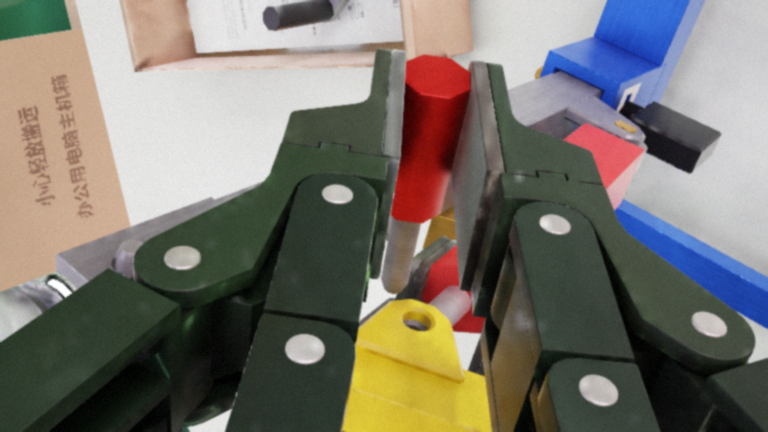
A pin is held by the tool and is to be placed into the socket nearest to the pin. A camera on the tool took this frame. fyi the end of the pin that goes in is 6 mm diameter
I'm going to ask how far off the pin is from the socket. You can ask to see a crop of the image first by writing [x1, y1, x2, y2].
[270, 180, 510, 420]
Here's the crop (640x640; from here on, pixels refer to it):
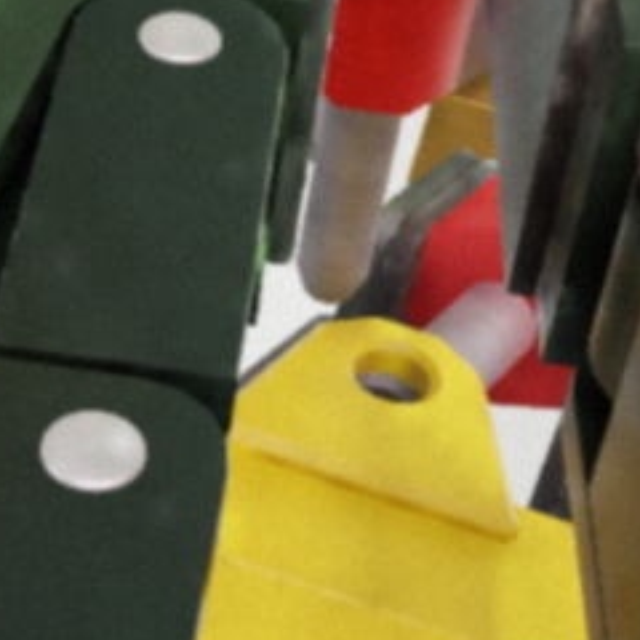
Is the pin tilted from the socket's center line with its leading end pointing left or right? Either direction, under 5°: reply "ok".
ok
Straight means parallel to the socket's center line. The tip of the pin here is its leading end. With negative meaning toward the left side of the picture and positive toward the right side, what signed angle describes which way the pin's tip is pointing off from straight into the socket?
+3.2°
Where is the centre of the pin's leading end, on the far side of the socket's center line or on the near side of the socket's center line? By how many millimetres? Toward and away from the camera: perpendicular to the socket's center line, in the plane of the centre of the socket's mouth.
5 mm to the far side
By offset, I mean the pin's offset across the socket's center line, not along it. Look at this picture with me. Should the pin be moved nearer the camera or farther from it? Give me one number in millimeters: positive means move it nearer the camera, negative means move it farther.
+5 mm
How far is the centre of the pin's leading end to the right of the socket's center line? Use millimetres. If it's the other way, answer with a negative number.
-7
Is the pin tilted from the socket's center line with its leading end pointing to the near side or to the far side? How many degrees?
14.2° to the far side
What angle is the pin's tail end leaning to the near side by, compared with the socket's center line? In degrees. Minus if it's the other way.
+14.2
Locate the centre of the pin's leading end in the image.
(328, 283)
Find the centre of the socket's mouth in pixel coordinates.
(393, 372)
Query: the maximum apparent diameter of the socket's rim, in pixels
80
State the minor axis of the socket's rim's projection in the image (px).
49
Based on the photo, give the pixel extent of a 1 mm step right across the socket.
12.5
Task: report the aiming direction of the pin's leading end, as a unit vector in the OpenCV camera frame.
[-0.12, 0.70, 0.70]
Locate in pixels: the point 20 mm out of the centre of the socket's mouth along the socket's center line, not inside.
(461, 170)
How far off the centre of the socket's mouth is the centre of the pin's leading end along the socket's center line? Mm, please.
2 mm
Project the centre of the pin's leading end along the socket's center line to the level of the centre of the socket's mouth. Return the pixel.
(321, 306)
